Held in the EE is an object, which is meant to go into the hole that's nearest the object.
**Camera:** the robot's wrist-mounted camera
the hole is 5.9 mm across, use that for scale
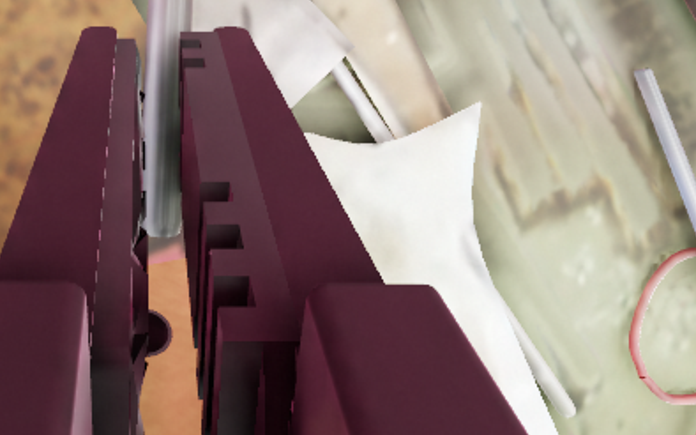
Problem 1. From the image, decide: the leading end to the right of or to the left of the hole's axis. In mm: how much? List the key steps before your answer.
Leading end at [159, 230], hole at [144, 331]
Gap along the axis ≈ 18.1 mm
Pushed straight in, it lands at [146, 355]
Its miss has a component of 4.0 px right
Scale that way ≈ 8.26 px/mm
Offset = 4.0 / 8.26 = 0.5 mm
Answer: 0.5 mm right

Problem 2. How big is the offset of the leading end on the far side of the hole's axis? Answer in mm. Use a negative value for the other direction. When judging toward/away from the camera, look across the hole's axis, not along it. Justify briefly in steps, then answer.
Leading end at [159, 230], hole at [144, 331]
Gap along the axis ≈ 18.1 mm
Pushed straight in, it lands at [146, 355]
Its miss has a component of 23.4 px to the near side
Scale that way ≈ 7.21 px/mm
Offset = 23.4 / 7.21 = 3.2 mm
Answer: -3.2

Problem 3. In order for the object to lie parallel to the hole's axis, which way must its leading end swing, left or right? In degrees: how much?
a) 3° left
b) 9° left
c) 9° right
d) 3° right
a

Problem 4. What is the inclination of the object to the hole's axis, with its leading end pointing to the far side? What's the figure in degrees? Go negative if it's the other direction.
-23

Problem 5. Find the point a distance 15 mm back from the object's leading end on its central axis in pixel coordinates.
[165, 91]

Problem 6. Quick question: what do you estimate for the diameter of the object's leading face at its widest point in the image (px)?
47

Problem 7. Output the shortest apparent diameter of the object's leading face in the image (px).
15

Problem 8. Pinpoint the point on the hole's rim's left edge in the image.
[120, 328]

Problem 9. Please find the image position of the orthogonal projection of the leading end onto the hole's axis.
[156, 210]
